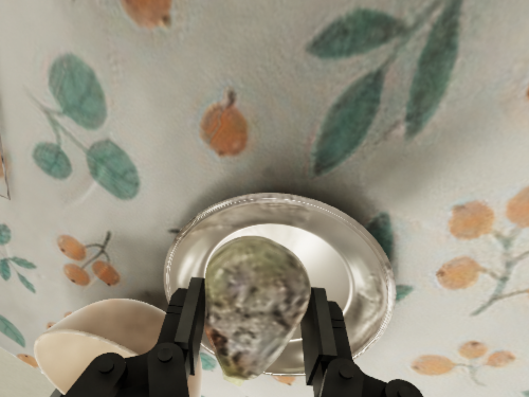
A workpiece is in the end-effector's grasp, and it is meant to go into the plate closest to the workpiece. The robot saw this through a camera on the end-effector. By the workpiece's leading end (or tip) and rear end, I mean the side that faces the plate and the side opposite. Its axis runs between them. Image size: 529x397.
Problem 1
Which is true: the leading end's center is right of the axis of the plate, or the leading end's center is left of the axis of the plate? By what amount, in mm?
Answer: Left, 8.3 mm

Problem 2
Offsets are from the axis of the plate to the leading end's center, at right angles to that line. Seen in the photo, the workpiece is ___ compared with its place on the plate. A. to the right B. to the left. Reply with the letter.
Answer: B

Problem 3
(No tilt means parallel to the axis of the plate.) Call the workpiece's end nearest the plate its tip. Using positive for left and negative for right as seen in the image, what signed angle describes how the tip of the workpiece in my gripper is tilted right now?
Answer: 8°

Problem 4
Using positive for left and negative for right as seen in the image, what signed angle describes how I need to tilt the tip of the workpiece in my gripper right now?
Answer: -8°

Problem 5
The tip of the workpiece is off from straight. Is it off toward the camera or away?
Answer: away

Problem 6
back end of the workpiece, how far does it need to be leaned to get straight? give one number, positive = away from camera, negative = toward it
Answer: +2°

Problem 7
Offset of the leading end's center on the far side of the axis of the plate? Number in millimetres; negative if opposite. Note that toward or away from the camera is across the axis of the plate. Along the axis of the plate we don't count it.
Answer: -28.8

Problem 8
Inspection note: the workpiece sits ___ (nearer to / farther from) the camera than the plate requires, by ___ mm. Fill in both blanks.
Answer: Nearer to, 28.8 mm
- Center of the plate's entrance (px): (271, 304)
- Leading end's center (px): (253, 311)
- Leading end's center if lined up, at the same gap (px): (261, 354)
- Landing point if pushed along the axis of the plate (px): (265, 264)
